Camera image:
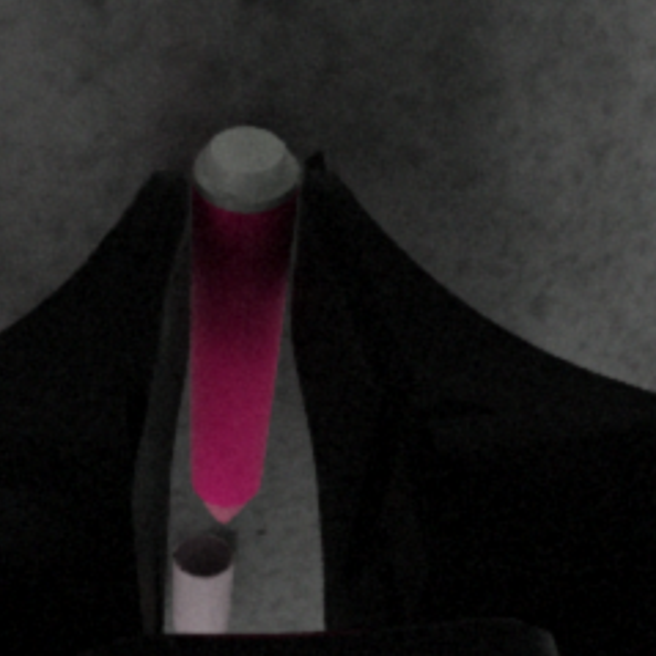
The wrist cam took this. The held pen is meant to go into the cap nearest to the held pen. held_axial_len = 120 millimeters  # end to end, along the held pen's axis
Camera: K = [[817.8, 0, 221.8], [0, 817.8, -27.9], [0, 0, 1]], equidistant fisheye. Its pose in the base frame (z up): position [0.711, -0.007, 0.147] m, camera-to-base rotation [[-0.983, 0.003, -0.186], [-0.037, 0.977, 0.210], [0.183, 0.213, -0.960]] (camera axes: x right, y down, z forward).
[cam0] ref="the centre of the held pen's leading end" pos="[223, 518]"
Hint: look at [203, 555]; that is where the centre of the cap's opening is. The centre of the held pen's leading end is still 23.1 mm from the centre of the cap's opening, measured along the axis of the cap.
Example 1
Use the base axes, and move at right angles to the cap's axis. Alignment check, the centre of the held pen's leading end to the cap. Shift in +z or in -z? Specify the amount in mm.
-z, 5.8 mm

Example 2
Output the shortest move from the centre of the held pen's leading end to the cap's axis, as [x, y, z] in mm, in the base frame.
[3.2, 0.0, -5.8]

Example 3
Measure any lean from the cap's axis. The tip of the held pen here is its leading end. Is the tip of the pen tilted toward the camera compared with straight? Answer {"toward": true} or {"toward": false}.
{"toward": false}

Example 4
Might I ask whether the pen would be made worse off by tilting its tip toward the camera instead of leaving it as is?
No

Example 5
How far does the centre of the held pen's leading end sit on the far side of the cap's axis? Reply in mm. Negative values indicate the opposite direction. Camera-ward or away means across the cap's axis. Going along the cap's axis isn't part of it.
-5.0

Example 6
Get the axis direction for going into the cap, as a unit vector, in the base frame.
[0.00, 1.00, 0.00]
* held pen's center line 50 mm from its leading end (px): [230, 416]
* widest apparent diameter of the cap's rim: 55 px
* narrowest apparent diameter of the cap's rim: 40 px
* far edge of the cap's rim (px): [205, 536]
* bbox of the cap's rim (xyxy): [176, 536, 231, 576]
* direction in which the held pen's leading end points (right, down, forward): [-0.03, 0.89, 0.45]
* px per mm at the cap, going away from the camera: 2.8
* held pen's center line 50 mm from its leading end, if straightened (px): [232, 370]
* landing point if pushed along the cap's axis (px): [219, 570]
